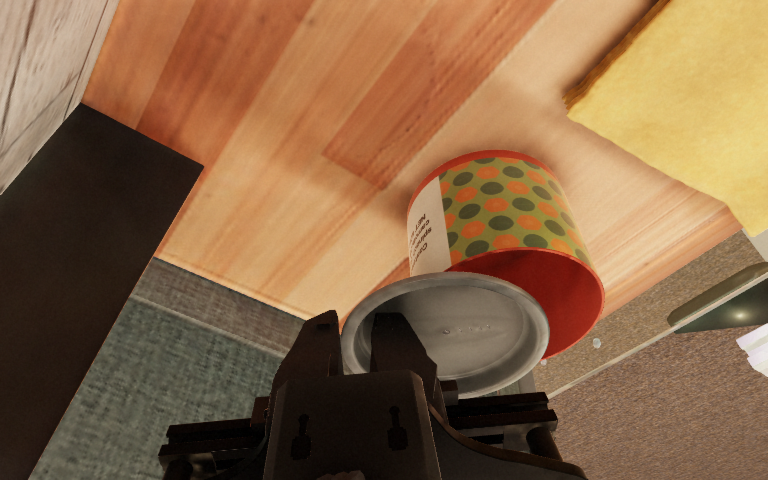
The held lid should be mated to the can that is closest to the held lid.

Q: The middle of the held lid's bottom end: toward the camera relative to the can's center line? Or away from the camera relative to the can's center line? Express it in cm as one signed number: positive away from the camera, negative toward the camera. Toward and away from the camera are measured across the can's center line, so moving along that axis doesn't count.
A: -0.50
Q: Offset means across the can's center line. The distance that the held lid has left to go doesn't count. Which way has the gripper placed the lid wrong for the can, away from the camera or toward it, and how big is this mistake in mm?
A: Toward the camera, 5.0 mm.
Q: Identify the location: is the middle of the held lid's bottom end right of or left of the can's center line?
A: Left
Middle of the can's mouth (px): (507, 315)
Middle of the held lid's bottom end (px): (442, 330)
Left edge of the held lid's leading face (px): (360, 341)
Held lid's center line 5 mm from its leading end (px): (443, 342)
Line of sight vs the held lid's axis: 53 degrees
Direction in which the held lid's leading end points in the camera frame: [0.00, -0.68, 0.73]
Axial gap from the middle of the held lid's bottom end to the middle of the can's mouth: 0.60 cm
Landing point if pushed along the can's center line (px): (440, 316)
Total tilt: 1 degree
